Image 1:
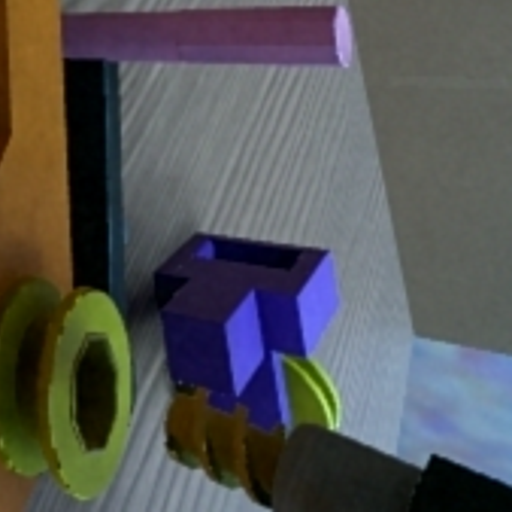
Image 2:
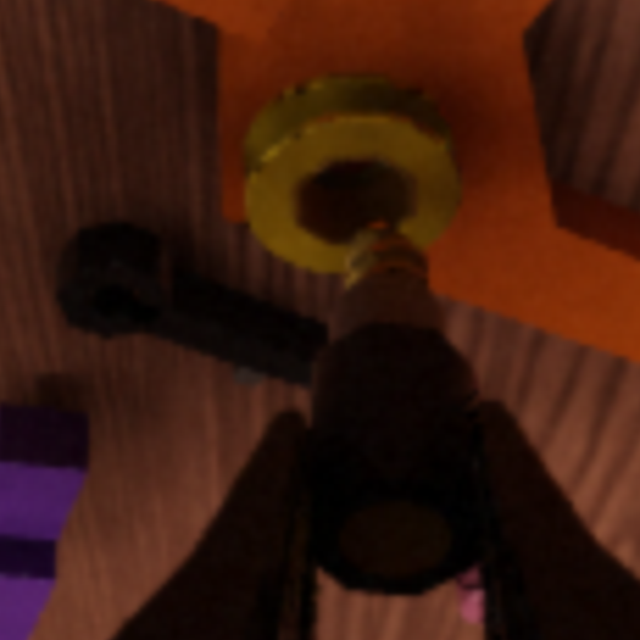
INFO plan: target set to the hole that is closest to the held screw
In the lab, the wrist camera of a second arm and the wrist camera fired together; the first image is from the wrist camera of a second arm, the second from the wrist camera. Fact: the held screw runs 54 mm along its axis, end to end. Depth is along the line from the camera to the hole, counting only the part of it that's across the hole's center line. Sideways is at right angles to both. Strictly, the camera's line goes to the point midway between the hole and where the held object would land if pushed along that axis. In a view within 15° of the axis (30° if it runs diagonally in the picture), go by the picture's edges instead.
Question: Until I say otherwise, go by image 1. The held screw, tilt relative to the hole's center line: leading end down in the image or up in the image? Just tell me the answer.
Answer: up
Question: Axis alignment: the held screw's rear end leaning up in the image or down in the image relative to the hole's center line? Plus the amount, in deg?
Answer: 10° down
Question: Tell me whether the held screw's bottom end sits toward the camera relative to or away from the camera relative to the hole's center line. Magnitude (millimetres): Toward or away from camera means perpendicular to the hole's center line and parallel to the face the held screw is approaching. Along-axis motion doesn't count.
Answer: 4 mm toward
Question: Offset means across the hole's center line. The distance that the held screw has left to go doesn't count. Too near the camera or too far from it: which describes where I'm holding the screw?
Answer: Too near the camera.
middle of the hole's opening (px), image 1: (97,392)
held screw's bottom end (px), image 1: (174,417)
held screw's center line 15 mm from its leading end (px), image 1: (295,475)
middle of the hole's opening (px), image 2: (355,203)
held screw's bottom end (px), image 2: (385,248)
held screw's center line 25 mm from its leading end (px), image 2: (389,366)
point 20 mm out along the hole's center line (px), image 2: (369,300)
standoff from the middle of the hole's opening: 13 mm
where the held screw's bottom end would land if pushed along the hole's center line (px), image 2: (376,189)
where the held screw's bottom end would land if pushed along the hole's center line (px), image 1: (87,390)
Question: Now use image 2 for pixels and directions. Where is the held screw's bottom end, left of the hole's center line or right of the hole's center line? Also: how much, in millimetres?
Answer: 3 mm right
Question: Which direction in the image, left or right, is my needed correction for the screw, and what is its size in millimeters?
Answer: Left, 3 mm
